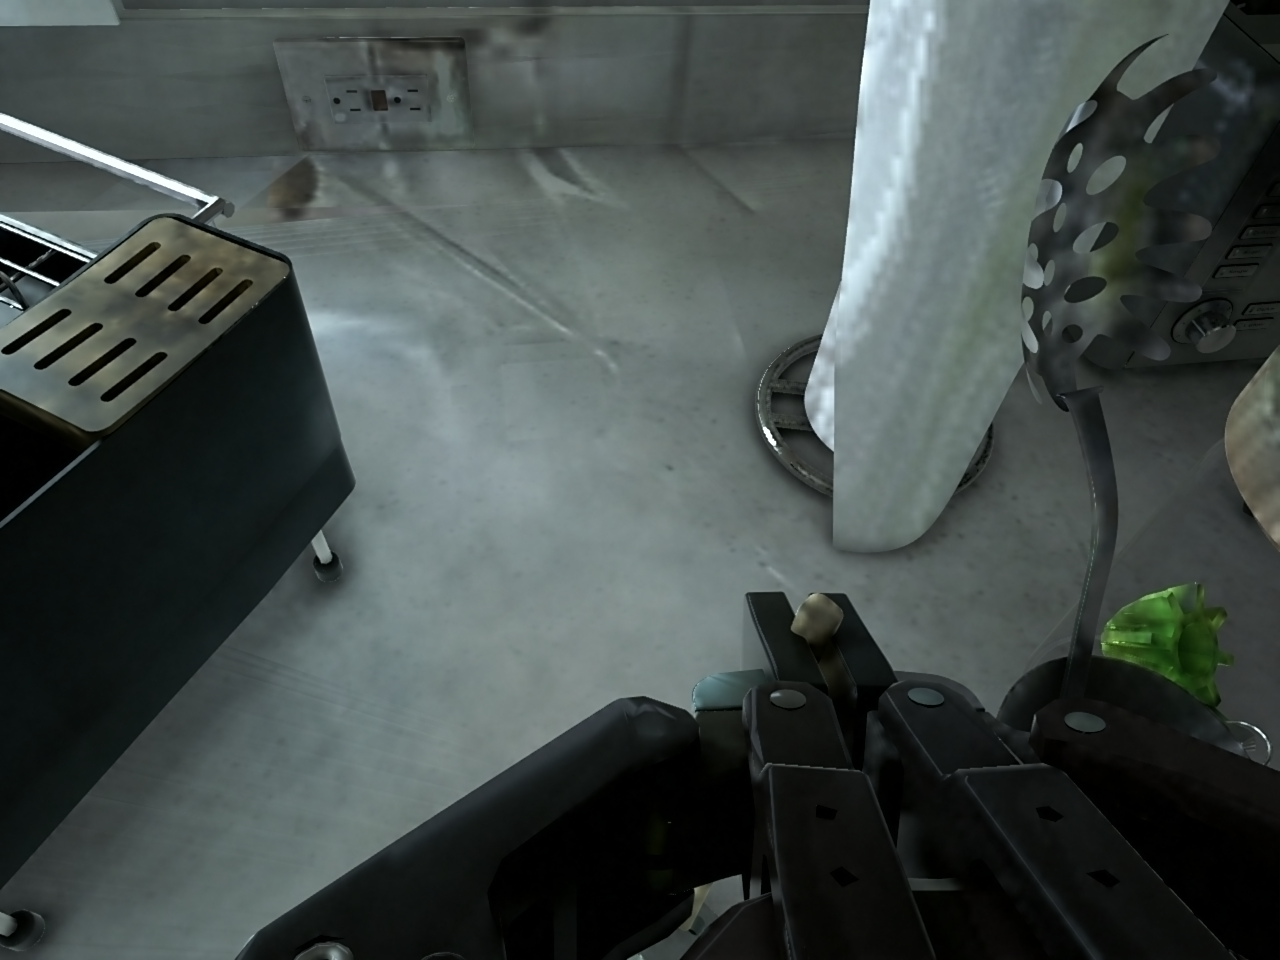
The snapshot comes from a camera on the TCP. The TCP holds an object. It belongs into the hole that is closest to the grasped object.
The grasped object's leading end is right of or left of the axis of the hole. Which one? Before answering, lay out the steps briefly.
Lower end at (684, 923), hole at (695, 925)
Gap along the axis ≈ 5.9 mm
Pushed straight in, it lands at (682, 926)
Its miss has a component of 13.4 px left
Scale that way ≈ 2.64 px/mm
Offset = 13.4 / 2.64 = 5.1 mm
So: left
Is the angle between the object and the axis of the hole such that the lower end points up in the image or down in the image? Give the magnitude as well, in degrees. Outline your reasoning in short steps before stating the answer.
Lower end at (684, 923)
50 mm back along its center line: (697, 891)
If it were straight, that would be at (698, 891)
The difference has a component of 0.1 px down in the image
At about 3.31 px/mm, that's 0.1 / 3.31 = 0.0 mm
Its tail end leans asin(0.0 / 50) = 0° that way
So: 0°
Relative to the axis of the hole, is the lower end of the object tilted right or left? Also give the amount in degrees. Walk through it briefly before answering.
Lower end at (684, 923)
50 mm back along its center line: (697, 891)
If it were straight, that would be at (698, 891)
The difference has a component of 0.7 px left
At about 3.05 px/mm, that's 0.7 / 3.05 = 0.2 mm
Its tail end leans asin(0.2 / 50) = 0° that way
So: 0°
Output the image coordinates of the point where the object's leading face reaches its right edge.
(691, 923)
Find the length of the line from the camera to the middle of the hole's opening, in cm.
37.3 cm
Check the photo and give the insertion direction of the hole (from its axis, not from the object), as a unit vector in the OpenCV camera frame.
[-0.06, 0.60, 0.80]
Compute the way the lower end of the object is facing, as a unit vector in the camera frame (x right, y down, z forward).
[-0.05, 0.60, 0.80]
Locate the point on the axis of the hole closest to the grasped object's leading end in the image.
(697, 921)
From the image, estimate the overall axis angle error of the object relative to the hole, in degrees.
0°
